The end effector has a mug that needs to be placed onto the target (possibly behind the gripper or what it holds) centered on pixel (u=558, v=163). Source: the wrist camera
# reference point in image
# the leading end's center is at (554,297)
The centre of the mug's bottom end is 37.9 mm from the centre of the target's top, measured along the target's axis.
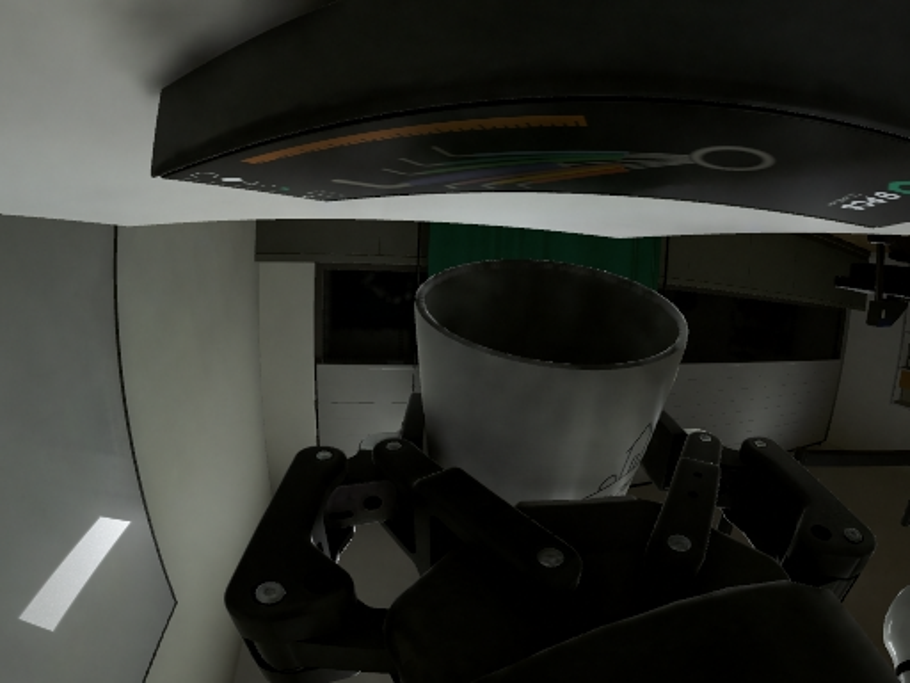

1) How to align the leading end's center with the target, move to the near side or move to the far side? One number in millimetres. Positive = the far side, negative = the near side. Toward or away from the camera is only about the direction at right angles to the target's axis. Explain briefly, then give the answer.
Leading end at (554,297), target at (558,163)
Gap along the axis ≈ 37.9 mm
Pushed straight on, it lands at (559,174)
Its miss has a component of 11.6 px to the far side
Scale that way ≈ 0.78 px/mm
Offset = 11.6 / 0.78 = 14.9 mm
Answer: -14.9
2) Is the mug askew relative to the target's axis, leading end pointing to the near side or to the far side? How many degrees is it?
17° to the near side
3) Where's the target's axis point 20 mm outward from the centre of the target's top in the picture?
(556,234)
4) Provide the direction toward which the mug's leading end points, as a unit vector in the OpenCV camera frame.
[0.02, -0.89, -0.46]
